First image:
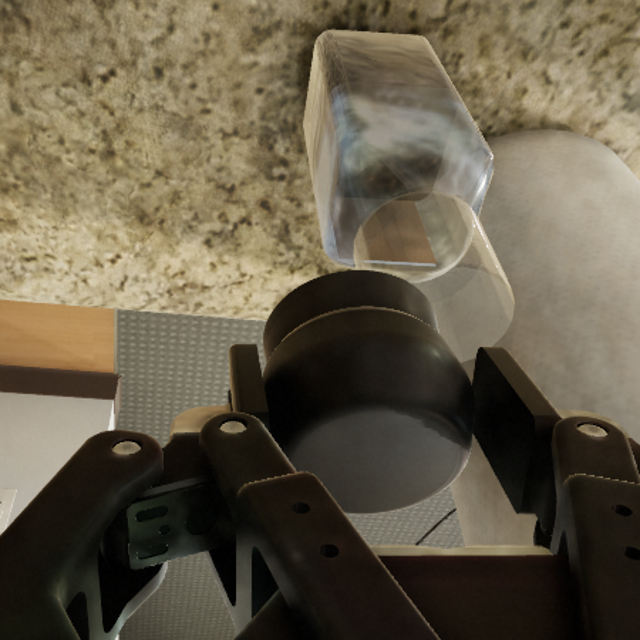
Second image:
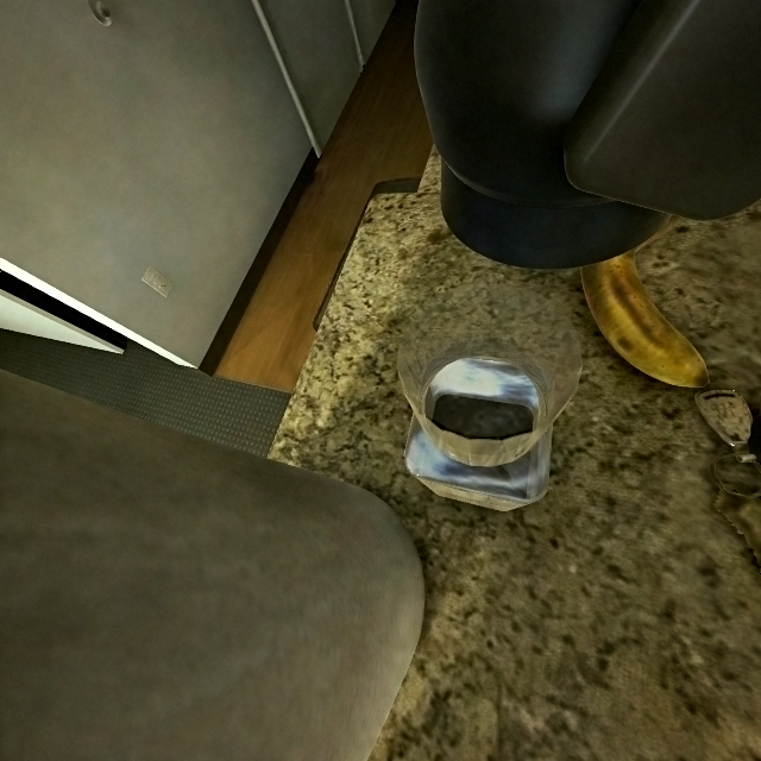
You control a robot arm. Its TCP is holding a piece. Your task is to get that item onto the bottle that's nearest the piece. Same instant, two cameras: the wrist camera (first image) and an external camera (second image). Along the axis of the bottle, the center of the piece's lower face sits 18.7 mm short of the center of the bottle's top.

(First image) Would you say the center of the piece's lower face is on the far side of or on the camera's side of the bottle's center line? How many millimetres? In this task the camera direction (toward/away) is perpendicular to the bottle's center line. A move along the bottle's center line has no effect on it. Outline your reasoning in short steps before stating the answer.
The first image: leading end at [349, 337], bottle at [442, 321]
The second image: leading end at [549, 184], bottle at [482, 351]
Let g be the gap along the axis, d the offset away from the first image's camera, and s the offset to the right in the first image
s ≈ -26.8 mm
In the first image it looks -3.1 mm out along the axis: 0.72 g + 0.69 d + 0.06 s = -3.1
In the second image it looks 11.9 mm across the axis (right is positive): -0.95 d + 0.32 s = 11.9
Solving: g = 18.6 mm, d = -21.6 mm
Answer: camera's side, 21.6 mm
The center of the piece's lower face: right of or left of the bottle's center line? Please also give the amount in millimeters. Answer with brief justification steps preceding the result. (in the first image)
Leading end at [349, 337], bottle at [442, 321]
Gap along the axis ≈ 18.7 mm
Pushed straight on, it lands at [341, 293]
Its miss has a component of 90.5 px left
Scale that way ≈ 3.38 px/mm
Offset = 90.5 / 3.38 = 26.8 mm
Answer: left, 26.8 mm
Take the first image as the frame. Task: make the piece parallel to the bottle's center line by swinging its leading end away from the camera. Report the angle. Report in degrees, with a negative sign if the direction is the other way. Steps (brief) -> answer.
Leading end at [349, 337]
30 mm back along its center line: [365, 422]
If it were straight, that would be at [364, 424]
The difference has a component of 1.8 px towards the camera
At about 2.59 px/mm, that's 1.8 / 2.59 = 0.7 mm
Its tail end leans asin(0.7 / 30) = 1° that way, so its leading end points away from the camera
Answer: -1
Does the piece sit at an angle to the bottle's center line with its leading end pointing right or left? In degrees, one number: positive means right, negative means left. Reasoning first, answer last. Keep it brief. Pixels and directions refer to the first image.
Leading end at [349, 337]
30 mm back along its center line: [365, 422]
If it were straight, that would be at [364, 424]
The difference has a component of 1.4 px right
At about 4.15 px/mm, that's 1.4 / 4.15 = 0.3 mm
Its tail end leans asin(0.3 / 30) = 1° that way, so its leading end points left
Answer: -1
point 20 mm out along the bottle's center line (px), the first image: [458, 369]
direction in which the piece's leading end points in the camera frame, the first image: [0.00, -0.64, 0.77]
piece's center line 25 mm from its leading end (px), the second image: [589, 31]
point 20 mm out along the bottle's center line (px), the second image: [485, 302]
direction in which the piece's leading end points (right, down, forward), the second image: [0.23, 0.38, 0.90]
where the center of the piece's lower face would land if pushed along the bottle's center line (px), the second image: [535, 247]
